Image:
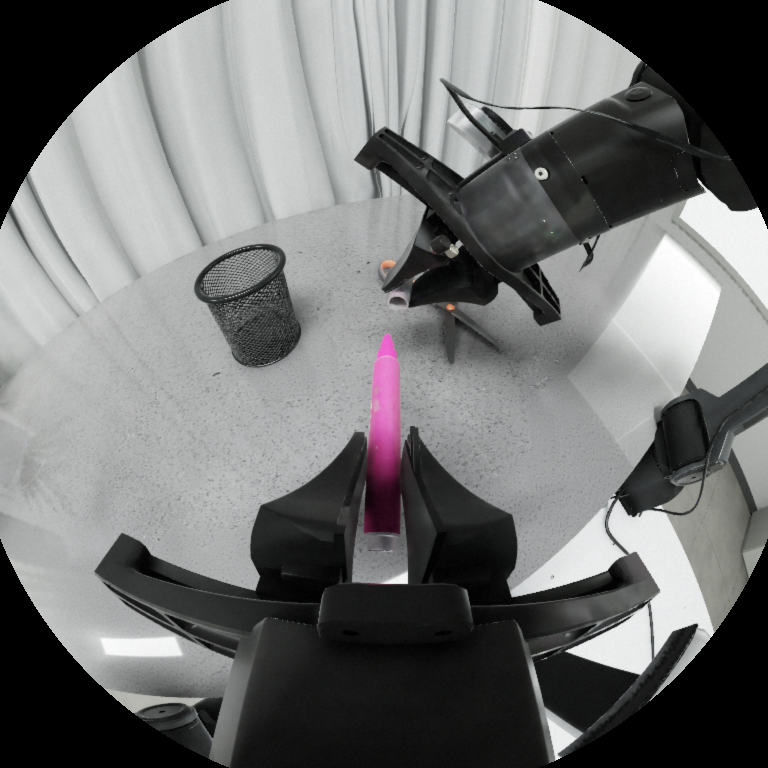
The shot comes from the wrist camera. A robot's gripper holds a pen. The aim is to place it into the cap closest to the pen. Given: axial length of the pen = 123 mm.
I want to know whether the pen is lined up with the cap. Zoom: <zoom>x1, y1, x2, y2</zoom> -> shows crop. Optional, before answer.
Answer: <zoom>350, 270, 460, 380</zoom>
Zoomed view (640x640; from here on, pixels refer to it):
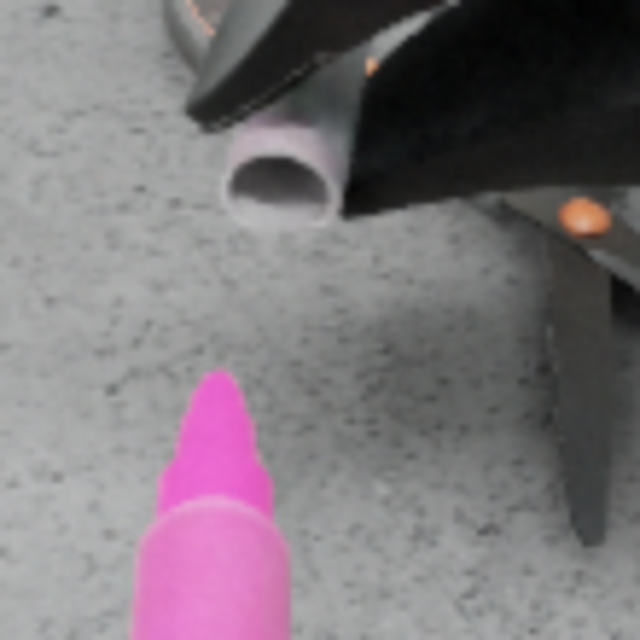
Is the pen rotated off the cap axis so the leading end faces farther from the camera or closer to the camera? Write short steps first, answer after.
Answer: If it were straight, the pen would be seen about 50° from end-on
It's seen about 43° from end-on
Its tail end leans 50 - 43 = 7° closer to the camera, so its leading end points farther from the camera
Final answer: Farther
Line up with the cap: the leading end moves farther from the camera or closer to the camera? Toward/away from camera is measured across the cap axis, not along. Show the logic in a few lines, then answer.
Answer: Leading end at (218, 374), cap at (278, 193)
Gap along the axis ≈ 33.8 mm
Pushed straight in, it lands at (266, 166)
Its miss has a component of 23.8 px closer to the camera
Scale that way ≈ 5.99 px/mm
Offset = 23.8 / 5.99 = 4.0 mm
Final answer: Farther
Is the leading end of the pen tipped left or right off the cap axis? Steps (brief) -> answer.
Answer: Leading end at (218, 374)
30 mm back along its center line: (212, 589)
If it were straight, that would be at (166, 606)
The difference has a component of 41.8 px right
At about 10.44 px/mm, that's 41.8 / 10.44 = 4.0 mm
Its tail end leans asin(4.0 / 30) = 8° that way, so its leading end points left
Final answer: Left
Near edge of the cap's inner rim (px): (287, 156)
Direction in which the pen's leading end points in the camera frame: [0.03, -0.80, 0.61]
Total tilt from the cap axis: 11 degrees
